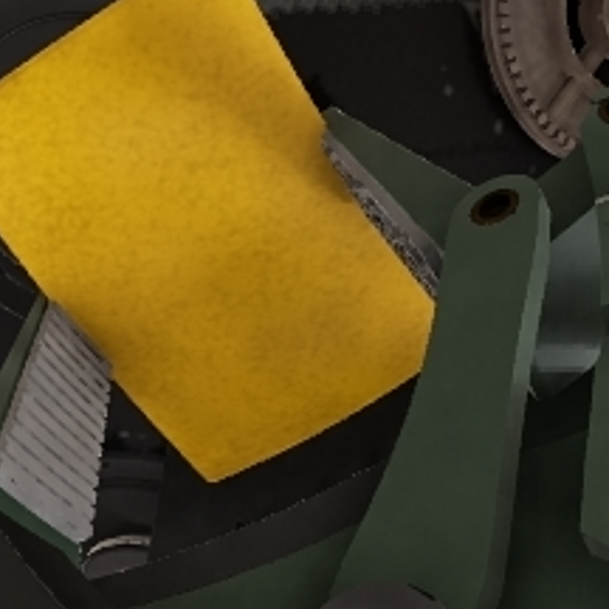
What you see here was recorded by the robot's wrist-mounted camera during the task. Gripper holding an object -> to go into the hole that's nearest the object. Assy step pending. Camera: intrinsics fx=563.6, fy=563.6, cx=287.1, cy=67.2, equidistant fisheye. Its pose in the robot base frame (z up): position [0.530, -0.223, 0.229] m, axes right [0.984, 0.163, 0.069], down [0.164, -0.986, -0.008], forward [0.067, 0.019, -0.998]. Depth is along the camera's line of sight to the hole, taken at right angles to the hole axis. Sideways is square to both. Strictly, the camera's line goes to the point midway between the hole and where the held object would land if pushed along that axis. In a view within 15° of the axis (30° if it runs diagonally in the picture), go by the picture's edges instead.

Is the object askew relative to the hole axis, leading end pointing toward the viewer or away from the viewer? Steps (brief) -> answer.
If it were straight, the object would be seen about 58° from end-on
It's seen about 53° from end-on
Its back end leans 58 - 53 = 5° toward the viewer, so its leading end points away from the viewer
=> Away

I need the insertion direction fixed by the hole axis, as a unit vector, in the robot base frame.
[0.68, -0.74, 0.00]

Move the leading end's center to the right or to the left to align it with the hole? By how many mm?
10.0 mm left

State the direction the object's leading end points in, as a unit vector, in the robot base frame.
[0.66, -0.75, -0.09]

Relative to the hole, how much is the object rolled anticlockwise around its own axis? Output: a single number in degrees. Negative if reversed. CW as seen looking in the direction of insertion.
0

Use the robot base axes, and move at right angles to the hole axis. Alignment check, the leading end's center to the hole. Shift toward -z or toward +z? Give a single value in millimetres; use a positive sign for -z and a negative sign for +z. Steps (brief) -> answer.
Move to the right ≈ -10.0 mm, along [0.71, 0.65, -0.27]
Move away from the viewer ≈ -6.7 mm, along [-0.20, -0.18, -0.96]
z: -10.0 × -0.27 + -6.7 × -0.96 = 9.1 mm
=> -9.1

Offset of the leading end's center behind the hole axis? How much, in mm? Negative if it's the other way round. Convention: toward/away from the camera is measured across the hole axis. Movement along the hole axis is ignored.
6.7

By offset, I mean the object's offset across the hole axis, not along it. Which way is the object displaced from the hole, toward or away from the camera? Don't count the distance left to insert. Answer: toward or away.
away
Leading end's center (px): (329, 404)
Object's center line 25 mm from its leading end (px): (281, 346)
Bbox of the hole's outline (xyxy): [236, 392, 494, 568]
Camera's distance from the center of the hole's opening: 17.5 cm
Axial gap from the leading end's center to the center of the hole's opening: 24.8 mm
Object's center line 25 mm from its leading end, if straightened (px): (279, 343)
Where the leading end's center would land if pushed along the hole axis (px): (373, 455)
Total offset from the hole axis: 12.0 mm
